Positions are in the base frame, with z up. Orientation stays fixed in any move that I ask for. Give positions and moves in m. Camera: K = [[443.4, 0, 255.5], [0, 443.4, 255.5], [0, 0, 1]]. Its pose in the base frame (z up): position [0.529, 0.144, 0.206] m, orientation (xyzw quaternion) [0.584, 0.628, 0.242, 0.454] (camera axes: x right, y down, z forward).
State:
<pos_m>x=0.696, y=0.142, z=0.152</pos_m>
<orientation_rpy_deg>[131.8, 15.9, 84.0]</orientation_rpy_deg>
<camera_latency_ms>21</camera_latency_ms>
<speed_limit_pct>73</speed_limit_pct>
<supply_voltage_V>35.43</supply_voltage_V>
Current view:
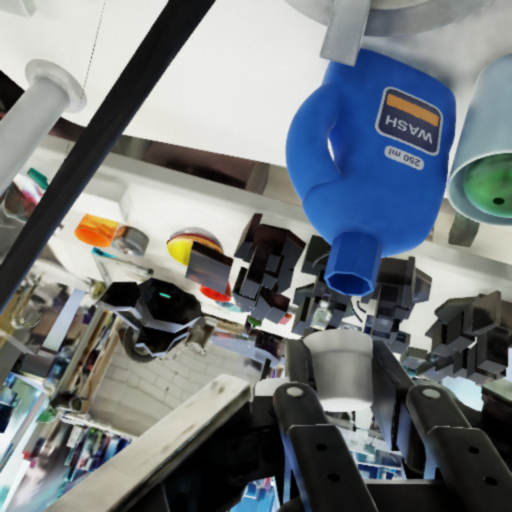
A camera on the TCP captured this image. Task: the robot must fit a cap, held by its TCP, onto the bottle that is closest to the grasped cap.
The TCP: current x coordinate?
0.696 m

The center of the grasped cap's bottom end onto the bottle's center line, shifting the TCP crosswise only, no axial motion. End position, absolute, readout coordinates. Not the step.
x=0.696, y=0.142, z=0.152
